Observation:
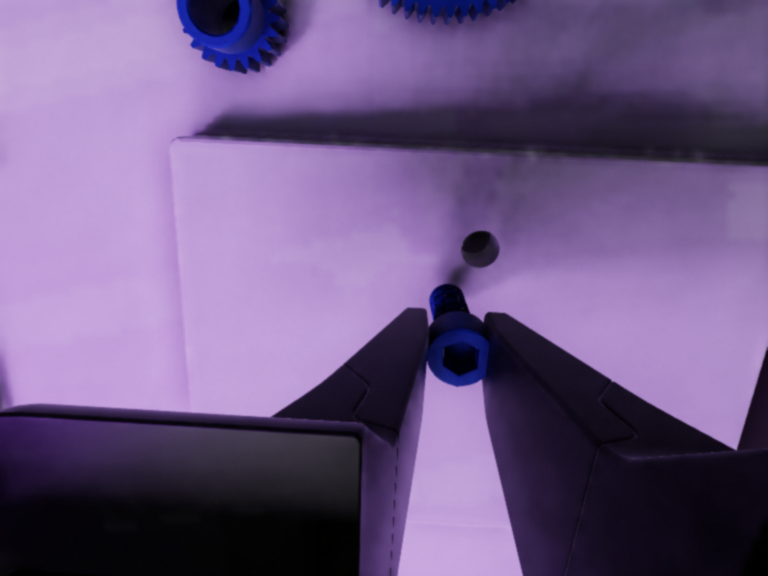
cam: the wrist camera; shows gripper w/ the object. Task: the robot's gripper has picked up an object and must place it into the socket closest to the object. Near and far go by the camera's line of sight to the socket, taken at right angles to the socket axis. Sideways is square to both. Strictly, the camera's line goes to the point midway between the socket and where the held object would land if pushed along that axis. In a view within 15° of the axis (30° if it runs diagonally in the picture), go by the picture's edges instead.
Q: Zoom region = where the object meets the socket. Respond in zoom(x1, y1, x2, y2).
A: zoom(370, 170, 570, 370)
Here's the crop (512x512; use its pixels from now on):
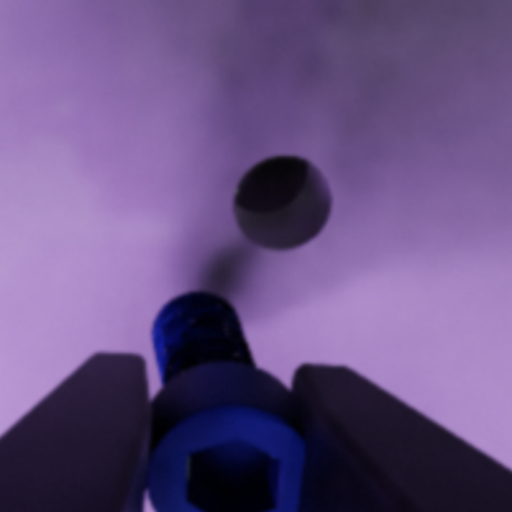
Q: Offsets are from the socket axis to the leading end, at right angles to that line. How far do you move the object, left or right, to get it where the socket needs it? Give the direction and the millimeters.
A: 11.8 mm right
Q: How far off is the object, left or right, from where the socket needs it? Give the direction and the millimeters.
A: 11.8 mm left
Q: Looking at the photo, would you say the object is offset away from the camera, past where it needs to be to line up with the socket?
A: Yes
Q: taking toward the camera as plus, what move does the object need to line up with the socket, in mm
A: +6.9 mm
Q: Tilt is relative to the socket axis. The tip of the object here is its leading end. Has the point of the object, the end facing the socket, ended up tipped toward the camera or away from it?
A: Toward the camera
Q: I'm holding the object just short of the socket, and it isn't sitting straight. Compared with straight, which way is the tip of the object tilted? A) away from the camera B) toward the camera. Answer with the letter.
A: B
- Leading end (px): [196, 330]
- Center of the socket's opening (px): [282, 203]
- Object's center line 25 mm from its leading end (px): [214, 461]
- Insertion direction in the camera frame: [0.03, -0.31, 0.95]
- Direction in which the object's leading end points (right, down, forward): [0.06, -0.38, 0.92]
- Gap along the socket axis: 5.2 mm
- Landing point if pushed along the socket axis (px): [191, 312]
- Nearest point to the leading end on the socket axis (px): [291, 216]
